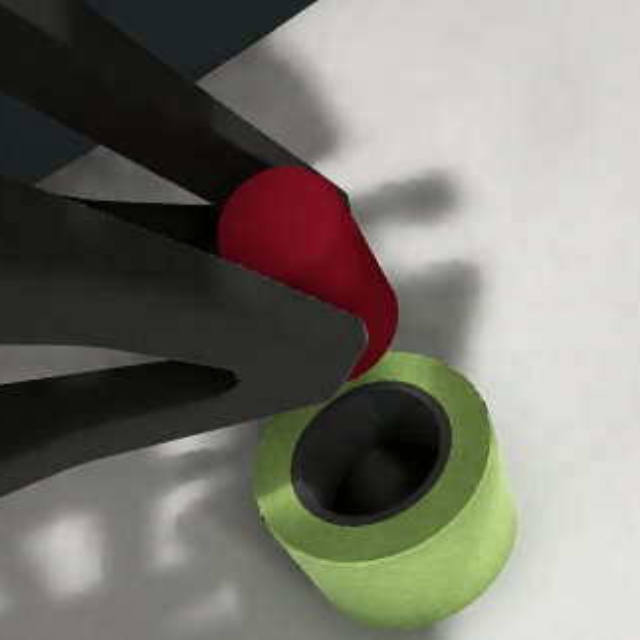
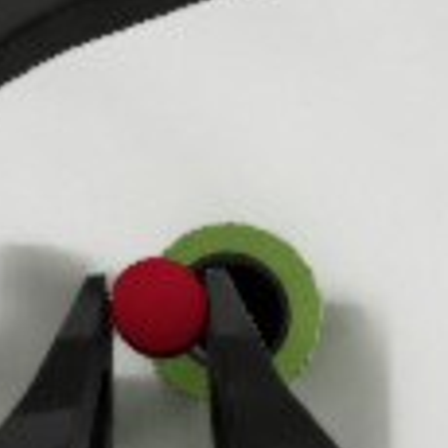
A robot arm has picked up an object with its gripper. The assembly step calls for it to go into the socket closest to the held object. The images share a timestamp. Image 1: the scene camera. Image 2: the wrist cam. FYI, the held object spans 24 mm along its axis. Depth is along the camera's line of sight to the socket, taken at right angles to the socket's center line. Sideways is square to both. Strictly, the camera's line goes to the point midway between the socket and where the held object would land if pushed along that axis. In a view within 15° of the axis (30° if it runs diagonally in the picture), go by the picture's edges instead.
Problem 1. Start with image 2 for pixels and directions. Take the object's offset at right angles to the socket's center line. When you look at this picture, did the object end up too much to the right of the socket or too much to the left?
left
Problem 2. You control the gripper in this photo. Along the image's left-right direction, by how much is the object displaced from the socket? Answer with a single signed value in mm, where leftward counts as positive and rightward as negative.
+11.1 mm
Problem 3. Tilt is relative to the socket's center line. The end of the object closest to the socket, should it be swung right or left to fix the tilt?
It should be swung right.
